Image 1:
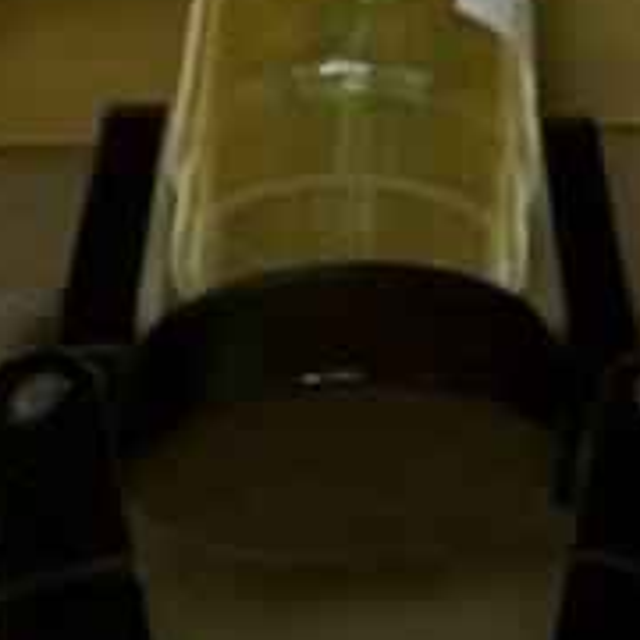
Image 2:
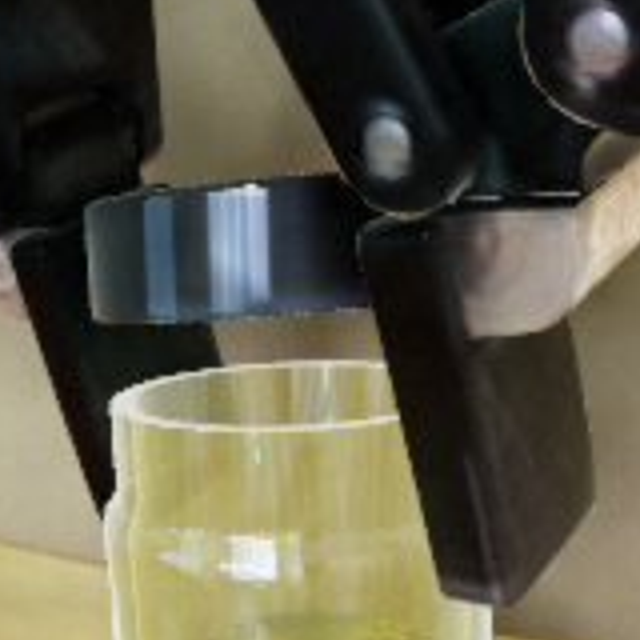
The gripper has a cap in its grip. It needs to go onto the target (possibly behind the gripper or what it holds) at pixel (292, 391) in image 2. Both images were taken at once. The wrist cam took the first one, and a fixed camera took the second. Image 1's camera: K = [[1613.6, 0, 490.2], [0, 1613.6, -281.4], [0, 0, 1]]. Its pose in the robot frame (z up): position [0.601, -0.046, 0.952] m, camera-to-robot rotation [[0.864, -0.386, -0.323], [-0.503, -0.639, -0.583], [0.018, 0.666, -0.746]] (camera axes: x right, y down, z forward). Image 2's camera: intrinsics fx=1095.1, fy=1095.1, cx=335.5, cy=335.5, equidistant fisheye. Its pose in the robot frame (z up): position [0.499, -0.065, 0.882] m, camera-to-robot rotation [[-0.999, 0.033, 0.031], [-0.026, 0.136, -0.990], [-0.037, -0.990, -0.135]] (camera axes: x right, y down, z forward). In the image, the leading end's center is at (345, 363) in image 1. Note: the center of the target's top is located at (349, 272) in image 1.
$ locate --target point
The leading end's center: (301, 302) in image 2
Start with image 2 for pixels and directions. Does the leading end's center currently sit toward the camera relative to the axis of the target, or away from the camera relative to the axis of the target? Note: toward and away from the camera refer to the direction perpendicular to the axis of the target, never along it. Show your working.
Image 2: leading end at (301, 302), target at (292, 391)
Image 1: leading end at (345, 363), target at (349, 272)
Let g be the gap along the axis, d the offset away from image 2's camera, and s the offset to the right in image 2
s ≈ 1.3 mm
In image 2 it looks 9.4 mm out along the axis: 0.98 g + 0.18 d = 9.4
In image 1 it looks 0.1 mm across the axis (right is positive): 0.63 d - 0.78 s = 0.1
Solving: g = 9.3 mm, d = 1.8 mm
Answer: Away
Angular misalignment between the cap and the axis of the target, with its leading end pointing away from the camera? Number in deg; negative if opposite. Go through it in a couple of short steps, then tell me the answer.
If it were straight, the cap would be seen about 84° from end-on
It's seen about 87° from end-on
Its rear end leans 87 - 84 = 3° away from the camera, so its leading end points toward the camera
Answer: -3
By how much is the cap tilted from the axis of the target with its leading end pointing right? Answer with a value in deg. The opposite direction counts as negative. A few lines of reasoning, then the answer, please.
Leading end at (301, 302)
10 mm back along its center line: (294, 208)
If it were straight, that would be at (297, 208)
The difference has a component of 3.3 px left
At about 9.49 px/mm, that's 3.3 / 9.49 = 0.3 mm
Its rear end leans asin(0.3 / 10) = 2° that way, so its leading end points right
Answer: +2
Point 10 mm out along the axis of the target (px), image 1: (344, 361)
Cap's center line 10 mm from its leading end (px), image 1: (347, 460)
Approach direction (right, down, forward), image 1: [-0.02, -0.67, 0.75]
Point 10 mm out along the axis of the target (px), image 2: (288, 296)
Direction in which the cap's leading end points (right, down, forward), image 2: [0.07, 0.99, 0.08]
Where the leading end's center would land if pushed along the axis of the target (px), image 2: (304, 387)
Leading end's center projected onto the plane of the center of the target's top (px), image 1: (349, 282)
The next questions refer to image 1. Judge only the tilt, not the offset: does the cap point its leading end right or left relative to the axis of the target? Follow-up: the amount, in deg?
Left, 4°
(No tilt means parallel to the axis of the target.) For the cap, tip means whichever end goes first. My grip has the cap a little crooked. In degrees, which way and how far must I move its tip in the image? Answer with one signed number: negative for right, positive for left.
-4°
